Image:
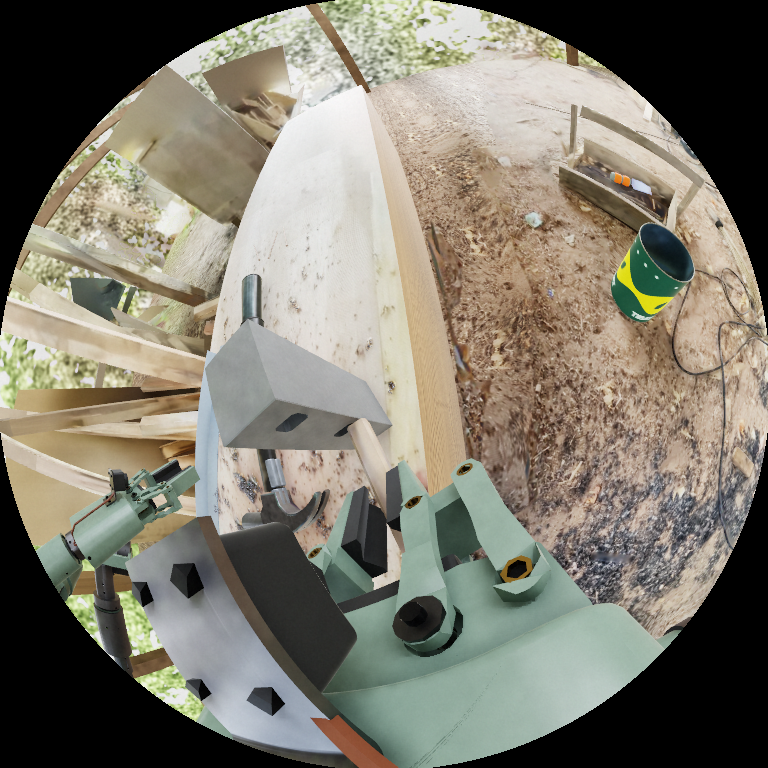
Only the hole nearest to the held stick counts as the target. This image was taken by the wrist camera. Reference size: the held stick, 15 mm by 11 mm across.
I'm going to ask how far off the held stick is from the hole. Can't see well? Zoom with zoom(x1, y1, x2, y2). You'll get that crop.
zoom(290, 390, 400, 500)
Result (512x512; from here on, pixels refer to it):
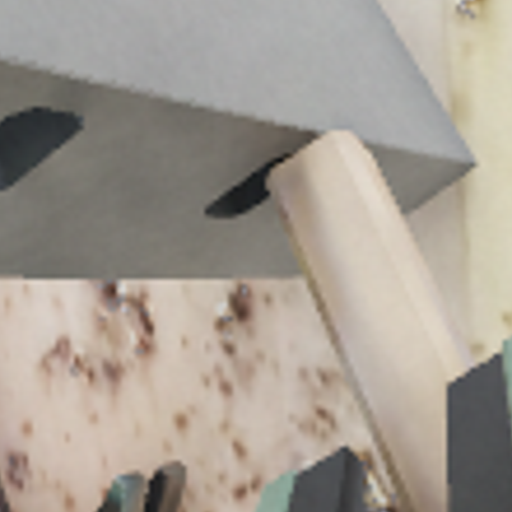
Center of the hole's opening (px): (259, 187)
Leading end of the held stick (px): (318, 168)
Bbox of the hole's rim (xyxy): [194, 152, 321, 218]
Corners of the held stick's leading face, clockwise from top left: (259, 178), (342, 123), (376, 159), (296, 211)
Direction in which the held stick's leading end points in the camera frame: [-0.37, -0.59, 0.72]
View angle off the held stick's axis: 49.4 degrees
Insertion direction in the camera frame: [-0.50, -0.78, 0.38]
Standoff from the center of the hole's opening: 3.3 mm
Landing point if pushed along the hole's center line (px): (308, 150)
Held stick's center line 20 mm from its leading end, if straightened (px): (383, 282)
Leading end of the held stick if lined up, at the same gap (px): (269, 204)

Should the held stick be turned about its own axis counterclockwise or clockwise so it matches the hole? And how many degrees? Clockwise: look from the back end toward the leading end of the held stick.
8.8 degrees counterclockwise

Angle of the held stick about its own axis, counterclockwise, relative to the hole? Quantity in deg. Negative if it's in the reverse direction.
-8.8

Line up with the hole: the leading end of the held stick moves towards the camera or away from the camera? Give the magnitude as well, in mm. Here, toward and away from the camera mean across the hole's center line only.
Hard to tell from this view: somewhere between 2.0 mm towards and 8.0 mm away. I'd look again from closer, or from another side.

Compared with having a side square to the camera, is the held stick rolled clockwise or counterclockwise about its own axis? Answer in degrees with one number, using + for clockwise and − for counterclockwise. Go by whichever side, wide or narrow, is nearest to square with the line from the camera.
-14.5

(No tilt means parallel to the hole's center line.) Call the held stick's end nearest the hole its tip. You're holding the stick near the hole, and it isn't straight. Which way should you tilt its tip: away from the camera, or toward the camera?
toward

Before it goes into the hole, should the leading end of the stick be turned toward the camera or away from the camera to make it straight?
toward

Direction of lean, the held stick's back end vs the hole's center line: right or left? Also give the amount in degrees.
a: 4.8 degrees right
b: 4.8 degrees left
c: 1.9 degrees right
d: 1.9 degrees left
b

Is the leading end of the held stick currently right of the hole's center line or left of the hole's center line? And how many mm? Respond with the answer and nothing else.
9.2 mm right

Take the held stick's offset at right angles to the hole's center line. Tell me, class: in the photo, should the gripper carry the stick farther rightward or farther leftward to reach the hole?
It should carry it farther leftward.
